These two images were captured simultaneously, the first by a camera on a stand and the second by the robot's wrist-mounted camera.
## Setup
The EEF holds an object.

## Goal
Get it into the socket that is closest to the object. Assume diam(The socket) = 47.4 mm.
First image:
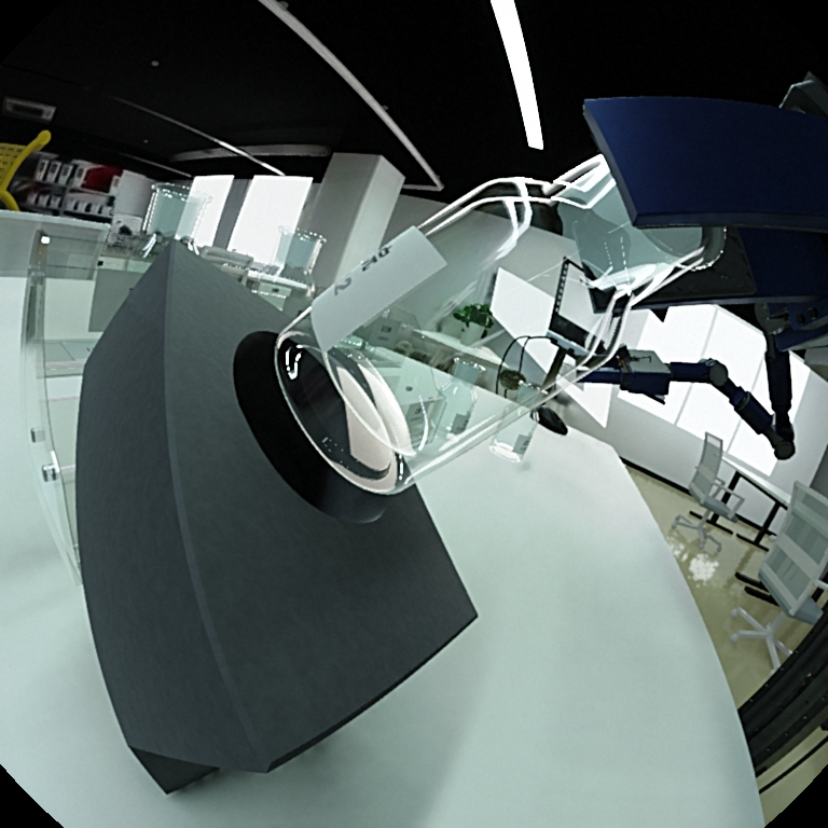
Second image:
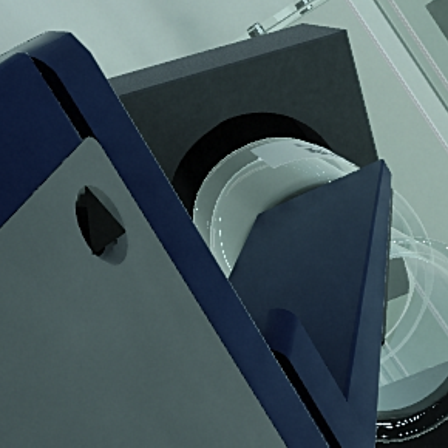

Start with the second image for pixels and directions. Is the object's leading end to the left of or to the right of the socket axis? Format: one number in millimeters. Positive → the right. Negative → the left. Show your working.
Leading end at (275, 217), socket at (259, 201)
Gap along the axis ≈ 3.5 mm
Pushed straight in, it lands at (271, 214)
Its miss has a component of 12.5 px to the right
Scale that way ≈ 3.71 px/mm
Offset = 12.5 / 3.71 = 3.4 mm
Answer: 3.4
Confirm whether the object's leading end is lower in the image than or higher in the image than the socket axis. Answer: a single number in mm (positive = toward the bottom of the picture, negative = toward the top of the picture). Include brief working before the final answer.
Leading end at (275, 217), socket at (259, 201)
Gap along the axis ≈ 3.5 mm
Pushed straight in, it lands at (271, 214)
Its miss has a component of 14.1 px toward the bottom of the picture
Scale that way ≈ 3.71 px/mm
Offset = 14.1 / 3.71 = 3.8 mm
Answer: 3.8
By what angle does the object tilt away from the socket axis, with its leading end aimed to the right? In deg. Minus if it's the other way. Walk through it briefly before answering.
Leading end at (275, 217)
50 mm back along its center line: (331, 274)
If it were straight, that would be at (331, 274)
The difference has a component of 0.3 px to the right
At about 4.57 px/mm, that's 0.3 / 4.57 = 0.1 mm
Its back end leans asin(0.1 / 50) = 0° that way
Answer: 0
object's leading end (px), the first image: (341, 409)
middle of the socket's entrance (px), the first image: (320, 421)
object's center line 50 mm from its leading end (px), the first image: (536, 278)
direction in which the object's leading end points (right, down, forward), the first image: [-0.82, 0.53, 0.23]
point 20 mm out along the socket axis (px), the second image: (277, 220)
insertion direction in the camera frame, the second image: [-0.32, -0.09, 0.94]
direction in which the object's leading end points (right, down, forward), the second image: [-0.32, -0.09, 0.94]
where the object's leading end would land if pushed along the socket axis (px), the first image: (330, 417)
